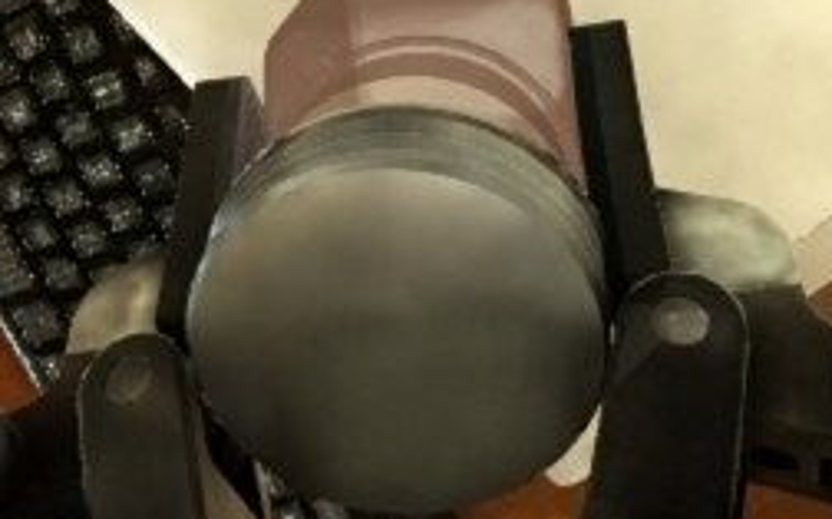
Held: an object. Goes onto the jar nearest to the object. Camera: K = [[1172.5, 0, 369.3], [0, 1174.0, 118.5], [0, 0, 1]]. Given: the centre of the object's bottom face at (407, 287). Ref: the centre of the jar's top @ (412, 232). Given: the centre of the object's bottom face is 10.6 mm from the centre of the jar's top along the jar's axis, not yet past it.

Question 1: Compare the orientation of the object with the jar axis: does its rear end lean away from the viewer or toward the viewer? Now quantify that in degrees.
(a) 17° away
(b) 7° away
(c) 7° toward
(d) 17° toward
b
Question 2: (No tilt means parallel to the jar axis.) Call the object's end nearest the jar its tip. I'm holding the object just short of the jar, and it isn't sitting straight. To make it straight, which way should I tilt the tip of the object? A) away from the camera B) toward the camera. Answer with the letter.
A
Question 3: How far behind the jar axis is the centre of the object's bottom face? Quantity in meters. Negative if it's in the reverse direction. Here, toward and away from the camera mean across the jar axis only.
0.0017
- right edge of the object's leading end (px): (615, 310)
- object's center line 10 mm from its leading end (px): (401, 344)
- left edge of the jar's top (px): (251, 217)
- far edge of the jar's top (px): (399, 375)
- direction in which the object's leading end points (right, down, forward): [0.10, -0.43, 0.90]
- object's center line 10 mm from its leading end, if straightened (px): (403, 333)
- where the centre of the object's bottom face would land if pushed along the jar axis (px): (411, 246)
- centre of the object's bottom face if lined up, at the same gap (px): (408, 273)
